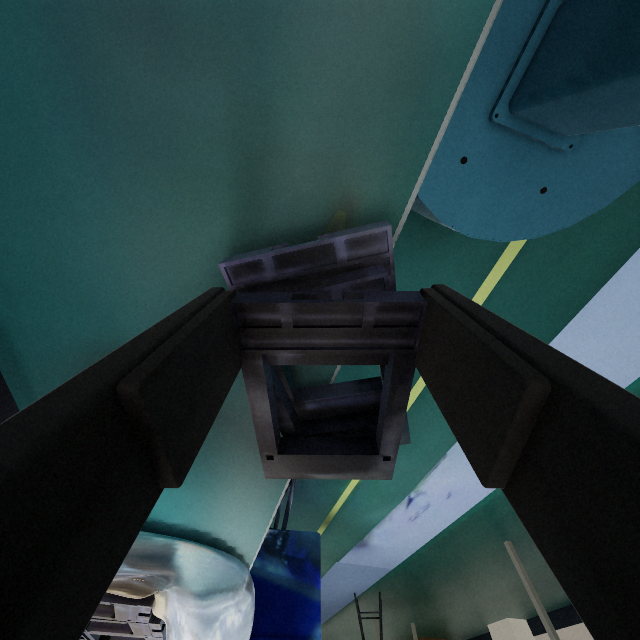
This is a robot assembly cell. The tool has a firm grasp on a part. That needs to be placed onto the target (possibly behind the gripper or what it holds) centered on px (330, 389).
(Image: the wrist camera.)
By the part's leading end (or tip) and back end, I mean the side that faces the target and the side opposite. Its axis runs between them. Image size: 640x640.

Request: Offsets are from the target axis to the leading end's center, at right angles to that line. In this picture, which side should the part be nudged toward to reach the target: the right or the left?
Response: It should be nudged toward the right.

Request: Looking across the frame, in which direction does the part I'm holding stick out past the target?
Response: To the left.

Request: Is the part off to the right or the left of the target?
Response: It's off to the left.

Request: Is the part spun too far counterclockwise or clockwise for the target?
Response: Clockwise

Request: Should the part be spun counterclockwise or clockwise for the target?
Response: Counterclockwise

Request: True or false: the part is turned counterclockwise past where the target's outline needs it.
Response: False

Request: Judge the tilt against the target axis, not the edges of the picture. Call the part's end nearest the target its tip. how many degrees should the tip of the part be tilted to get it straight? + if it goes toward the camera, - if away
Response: +2°
